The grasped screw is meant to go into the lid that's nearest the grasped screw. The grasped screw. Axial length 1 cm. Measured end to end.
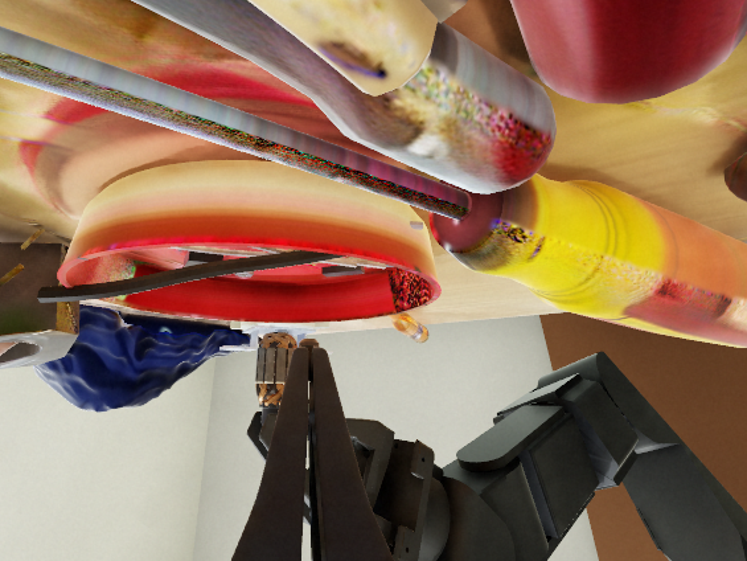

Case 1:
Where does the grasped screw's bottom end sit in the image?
(309,339)
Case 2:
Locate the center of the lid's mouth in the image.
(259,298)
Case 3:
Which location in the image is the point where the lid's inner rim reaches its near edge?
(247,243)
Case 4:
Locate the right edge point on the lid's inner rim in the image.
(425,302)
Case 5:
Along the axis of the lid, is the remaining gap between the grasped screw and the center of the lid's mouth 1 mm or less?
no
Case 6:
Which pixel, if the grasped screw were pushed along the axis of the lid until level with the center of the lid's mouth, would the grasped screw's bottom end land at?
(310,288)
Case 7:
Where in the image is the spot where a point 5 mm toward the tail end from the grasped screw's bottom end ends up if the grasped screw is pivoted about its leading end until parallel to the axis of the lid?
(308,359)
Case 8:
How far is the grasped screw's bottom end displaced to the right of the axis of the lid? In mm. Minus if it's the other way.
+15.1
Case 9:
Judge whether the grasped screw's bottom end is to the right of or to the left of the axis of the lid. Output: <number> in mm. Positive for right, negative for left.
+15.1
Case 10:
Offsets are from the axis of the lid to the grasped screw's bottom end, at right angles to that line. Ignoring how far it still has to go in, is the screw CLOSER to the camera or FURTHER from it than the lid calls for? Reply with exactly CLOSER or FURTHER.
CLOSER
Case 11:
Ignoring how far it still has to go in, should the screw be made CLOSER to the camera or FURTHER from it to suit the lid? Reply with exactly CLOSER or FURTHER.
FURTHER
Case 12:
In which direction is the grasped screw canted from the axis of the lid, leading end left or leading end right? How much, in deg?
0 deg
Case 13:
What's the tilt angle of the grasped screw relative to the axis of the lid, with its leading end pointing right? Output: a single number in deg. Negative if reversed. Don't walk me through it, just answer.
0
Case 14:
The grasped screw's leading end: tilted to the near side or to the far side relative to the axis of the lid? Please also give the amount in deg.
4 deg to the far side
